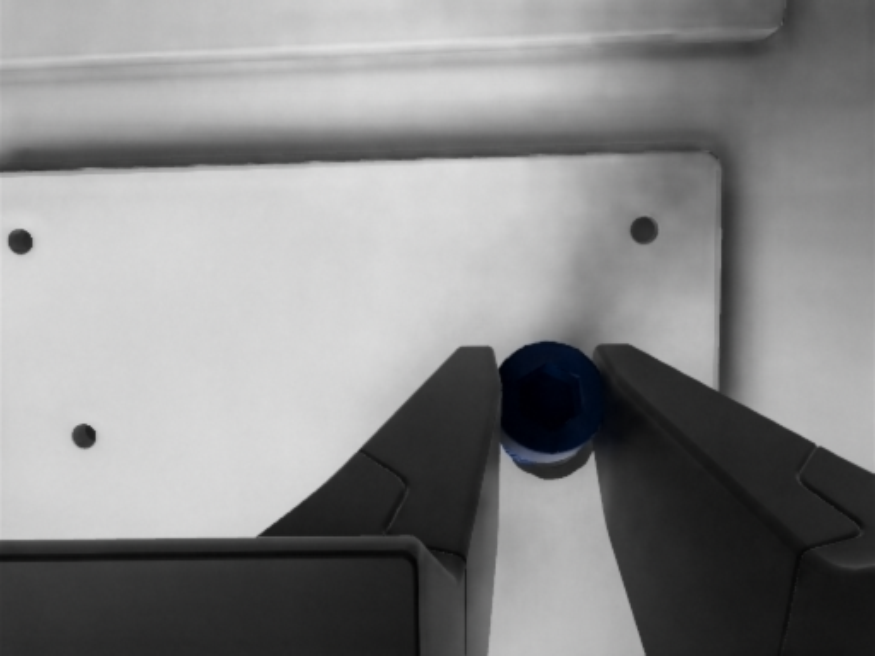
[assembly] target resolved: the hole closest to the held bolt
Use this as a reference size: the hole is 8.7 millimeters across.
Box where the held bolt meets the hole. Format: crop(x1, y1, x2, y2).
crop(410, 350, 650, 590)
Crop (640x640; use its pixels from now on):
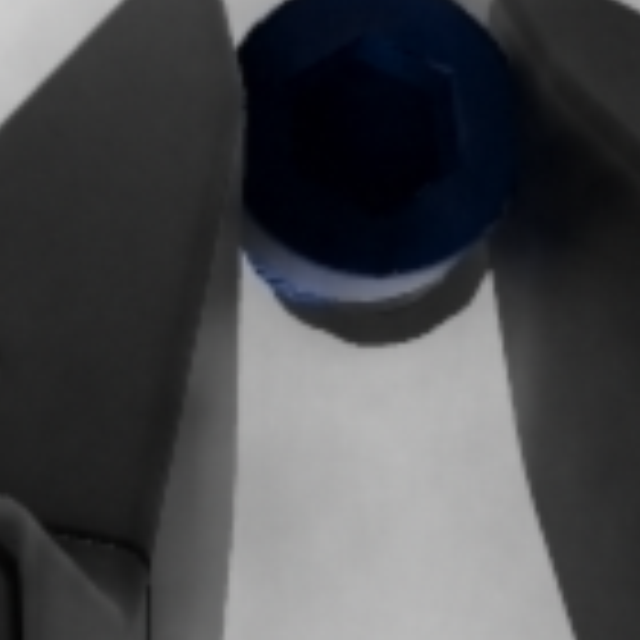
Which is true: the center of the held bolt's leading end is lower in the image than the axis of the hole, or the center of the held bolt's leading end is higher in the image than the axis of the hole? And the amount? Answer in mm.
Higher, 1.4 mm
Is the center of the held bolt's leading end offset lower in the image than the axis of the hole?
No
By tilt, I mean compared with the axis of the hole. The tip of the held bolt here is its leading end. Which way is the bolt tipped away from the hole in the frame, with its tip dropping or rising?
dropping
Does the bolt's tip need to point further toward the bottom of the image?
No
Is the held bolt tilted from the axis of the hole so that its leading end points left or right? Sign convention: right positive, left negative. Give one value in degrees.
-5
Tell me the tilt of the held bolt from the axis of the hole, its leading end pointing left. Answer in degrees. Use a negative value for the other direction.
5
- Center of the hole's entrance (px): (372, 235)
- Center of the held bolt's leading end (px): (313, 223)
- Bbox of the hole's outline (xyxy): [288, 153, 455, 315]
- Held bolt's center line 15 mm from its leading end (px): (341, 175)
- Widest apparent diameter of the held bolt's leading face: 160 px
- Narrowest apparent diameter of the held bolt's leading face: 154 px
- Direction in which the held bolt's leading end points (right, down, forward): [0.01, 0.26, 0.97]
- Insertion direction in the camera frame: [0.11, -0.13, 0.99]
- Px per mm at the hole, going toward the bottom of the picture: 18.4
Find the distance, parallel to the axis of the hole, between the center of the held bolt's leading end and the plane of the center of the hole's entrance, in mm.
Can't tell exactly from nearly end-on: probably 0 to 12 mm. A side view would settle it.
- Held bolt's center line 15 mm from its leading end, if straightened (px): (308, 302)
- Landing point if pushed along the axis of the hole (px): (314, 208)
